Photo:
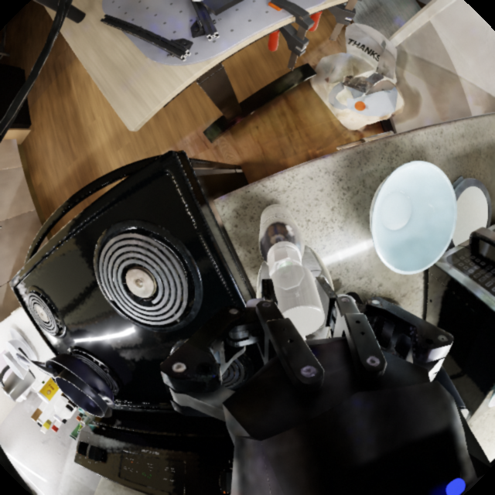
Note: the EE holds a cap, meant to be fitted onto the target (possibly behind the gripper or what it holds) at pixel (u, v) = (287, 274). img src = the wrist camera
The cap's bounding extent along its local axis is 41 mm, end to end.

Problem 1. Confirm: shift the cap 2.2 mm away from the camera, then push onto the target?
Not yet. That move goes the wrong way. Swing the cap's rear end 13° toward the camera, pivoting on its leading end. Shift the cap 2.2 mm toward the camera. Then slide it straight on.

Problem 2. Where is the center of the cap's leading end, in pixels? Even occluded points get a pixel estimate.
x=291, y=282

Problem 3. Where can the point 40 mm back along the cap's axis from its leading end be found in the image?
x=300, y=322

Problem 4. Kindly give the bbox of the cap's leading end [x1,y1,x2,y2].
[268, 264, 313, 299]

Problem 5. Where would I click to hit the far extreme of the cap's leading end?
x=293, y=298

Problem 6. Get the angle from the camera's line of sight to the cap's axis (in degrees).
42°

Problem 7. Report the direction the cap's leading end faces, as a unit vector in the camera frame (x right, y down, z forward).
[0.00, -0.52, 0.85]

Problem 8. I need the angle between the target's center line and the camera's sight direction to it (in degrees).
27°

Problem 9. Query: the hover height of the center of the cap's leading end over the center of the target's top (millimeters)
11.9 mm

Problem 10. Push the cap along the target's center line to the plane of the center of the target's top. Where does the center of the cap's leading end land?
x=289, y=276
